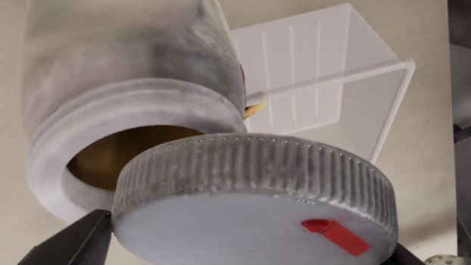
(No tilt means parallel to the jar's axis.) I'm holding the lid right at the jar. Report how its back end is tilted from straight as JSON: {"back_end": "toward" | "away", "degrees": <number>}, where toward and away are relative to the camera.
{"back_end": "away", "degrees": 6}
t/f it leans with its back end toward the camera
false
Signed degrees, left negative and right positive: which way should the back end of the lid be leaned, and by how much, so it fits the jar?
+17°
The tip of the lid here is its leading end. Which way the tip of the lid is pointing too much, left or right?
It points too much to the right.
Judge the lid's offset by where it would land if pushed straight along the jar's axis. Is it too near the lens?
Yes
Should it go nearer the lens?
No
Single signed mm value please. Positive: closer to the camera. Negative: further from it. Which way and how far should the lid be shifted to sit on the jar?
-3.7
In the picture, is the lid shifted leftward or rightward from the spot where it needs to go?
It's shifted rightward.
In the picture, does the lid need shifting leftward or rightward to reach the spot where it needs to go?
It needs shifting leftward.
